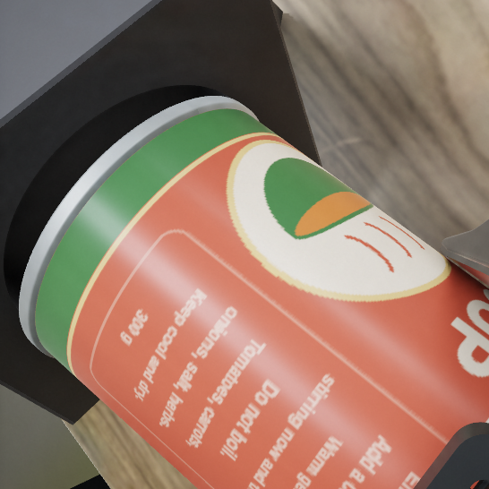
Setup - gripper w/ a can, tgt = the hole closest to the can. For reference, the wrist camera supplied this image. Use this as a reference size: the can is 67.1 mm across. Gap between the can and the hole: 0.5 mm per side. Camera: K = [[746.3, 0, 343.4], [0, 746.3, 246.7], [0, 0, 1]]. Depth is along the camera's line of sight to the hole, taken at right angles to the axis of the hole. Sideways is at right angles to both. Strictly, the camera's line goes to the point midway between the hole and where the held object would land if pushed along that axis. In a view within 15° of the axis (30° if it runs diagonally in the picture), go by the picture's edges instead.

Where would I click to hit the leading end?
(150, 228)
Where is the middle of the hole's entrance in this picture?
(145, 217)
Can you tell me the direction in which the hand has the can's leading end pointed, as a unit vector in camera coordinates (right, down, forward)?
[-0.77, -0.58, 0.25]
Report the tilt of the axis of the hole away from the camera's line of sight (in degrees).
52
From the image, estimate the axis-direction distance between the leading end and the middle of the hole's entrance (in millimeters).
9.1
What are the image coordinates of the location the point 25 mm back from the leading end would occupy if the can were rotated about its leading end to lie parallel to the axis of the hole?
(224, 297)
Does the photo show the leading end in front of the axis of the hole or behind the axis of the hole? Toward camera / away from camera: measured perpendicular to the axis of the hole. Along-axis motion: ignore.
in front
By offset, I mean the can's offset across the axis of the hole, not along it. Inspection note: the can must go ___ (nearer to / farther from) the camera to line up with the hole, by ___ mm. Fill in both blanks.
Farther from, 7.8 mm
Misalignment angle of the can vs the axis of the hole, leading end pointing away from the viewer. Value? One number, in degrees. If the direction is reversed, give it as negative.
-10
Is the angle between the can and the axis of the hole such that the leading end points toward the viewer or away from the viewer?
toward
